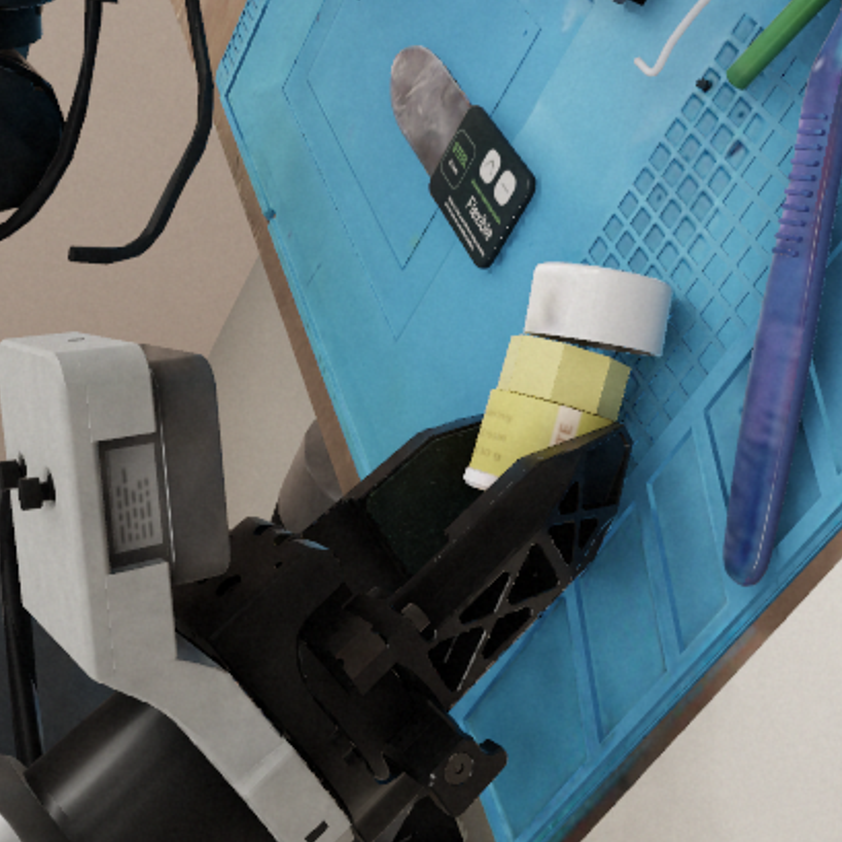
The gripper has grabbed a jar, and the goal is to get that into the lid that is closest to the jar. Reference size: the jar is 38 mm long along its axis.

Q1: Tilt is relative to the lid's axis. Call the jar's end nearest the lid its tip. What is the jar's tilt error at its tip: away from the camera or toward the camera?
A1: The tip is off by 4° away from the camera.
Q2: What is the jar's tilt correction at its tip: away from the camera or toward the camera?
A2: The tip needs 4° toward the camera.
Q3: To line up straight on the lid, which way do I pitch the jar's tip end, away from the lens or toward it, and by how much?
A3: Toward the lens, 4°
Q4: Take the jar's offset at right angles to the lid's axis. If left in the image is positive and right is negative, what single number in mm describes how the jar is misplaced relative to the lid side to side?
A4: +5.0 mm
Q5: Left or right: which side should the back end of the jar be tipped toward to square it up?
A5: Right
